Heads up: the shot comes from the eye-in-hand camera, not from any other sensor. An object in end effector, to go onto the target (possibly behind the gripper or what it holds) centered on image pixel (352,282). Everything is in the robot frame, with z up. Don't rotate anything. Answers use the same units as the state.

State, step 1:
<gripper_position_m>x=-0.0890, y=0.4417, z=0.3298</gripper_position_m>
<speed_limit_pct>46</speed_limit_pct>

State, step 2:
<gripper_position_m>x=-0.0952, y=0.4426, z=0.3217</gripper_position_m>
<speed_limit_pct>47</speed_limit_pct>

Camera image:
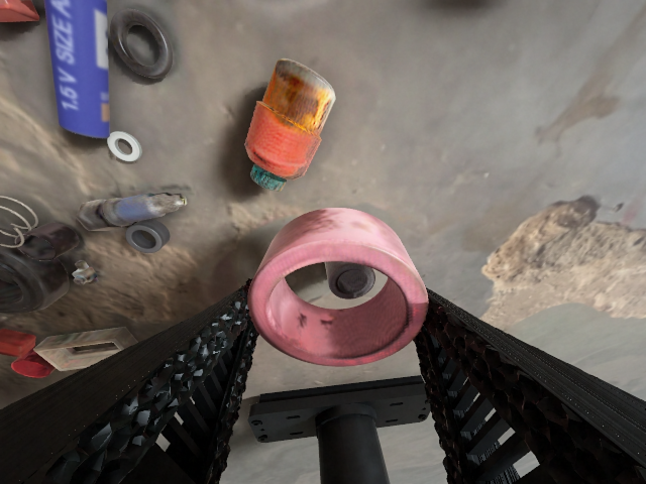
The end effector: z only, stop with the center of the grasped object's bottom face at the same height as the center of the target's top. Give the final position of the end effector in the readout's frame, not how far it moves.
x=-0.0952, y=0.4426, z=0.3145
